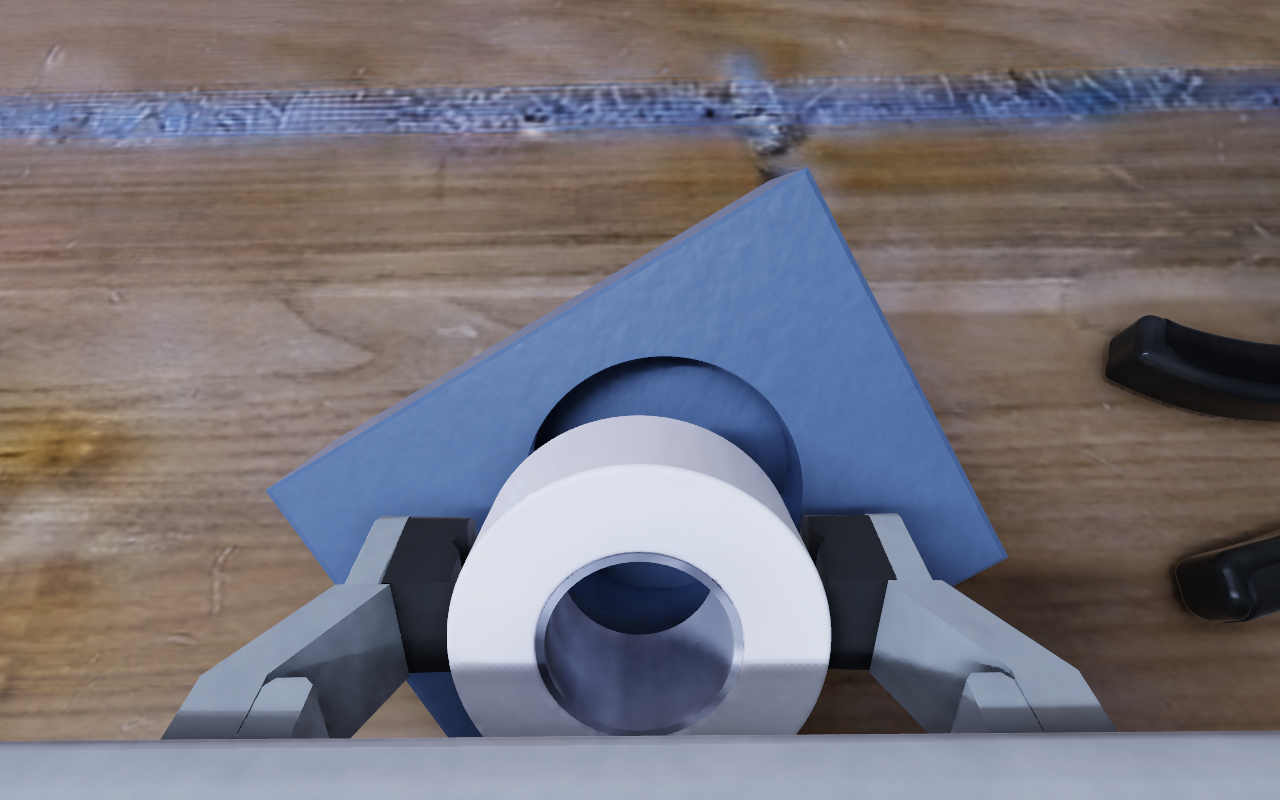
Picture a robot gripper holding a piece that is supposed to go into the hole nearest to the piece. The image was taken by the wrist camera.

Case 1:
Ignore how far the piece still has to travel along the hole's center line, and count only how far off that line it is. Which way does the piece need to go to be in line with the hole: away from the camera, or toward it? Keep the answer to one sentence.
It needs to go toward the camera.

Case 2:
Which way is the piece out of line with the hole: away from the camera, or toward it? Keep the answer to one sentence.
It is out of line away from the camera.

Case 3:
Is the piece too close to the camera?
No.

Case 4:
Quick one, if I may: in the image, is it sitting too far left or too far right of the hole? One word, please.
left

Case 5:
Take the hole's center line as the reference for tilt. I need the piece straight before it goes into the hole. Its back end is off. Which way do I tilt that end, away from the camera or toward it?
Toward the camera.
